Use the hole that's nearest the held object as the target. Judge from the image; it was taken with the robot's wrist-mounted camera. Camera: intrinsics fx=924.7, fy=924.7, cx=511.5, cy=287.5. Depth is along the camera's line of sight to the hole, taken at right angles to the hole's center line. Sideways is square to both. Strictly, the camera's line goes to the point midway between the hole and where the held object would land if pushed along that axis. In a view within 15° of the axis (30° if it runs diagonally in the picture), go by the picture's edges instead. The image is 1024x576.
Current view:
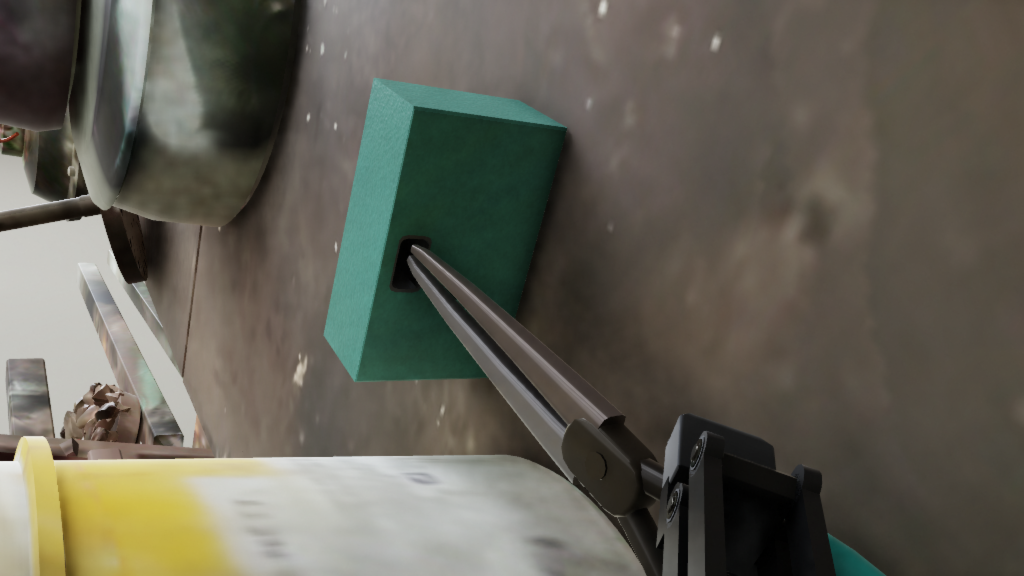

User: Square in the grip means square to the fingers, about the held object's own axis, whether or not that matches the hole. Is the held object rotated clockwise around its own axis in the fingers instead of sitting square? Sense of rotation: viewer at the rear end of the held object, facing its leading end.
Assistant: yes
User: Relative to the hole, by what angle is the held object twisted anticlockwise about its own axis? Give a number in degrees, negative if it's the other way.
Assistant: -2
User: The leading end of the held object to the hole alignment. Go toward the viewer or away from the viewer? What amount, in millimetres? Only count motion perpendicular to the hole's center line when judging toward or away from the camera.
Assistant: 5.4 mm away
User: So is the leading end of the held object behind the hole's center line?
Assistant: no
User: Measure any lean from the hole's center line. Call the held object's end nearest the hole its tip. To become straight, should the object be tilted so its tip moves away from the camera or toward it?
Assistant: It should be tilted so its tip moves away from the camera.
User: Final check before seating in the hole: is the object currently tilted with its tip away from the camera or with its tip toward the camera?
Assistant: It is tilted with its tip 12° toward the camera.
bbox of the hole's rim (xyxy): [390, 238, 430, 289]
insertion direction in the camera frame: [-0.47, -0.43, 0.77]
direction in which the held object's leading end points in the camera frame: [-0.56, -0.54, 0.62]
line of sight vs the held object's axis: 46 degrees
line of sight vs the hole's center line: 34 degrees
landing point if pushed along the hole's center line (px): [405, 246]
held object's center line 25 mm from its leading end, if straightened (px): [450, 292]
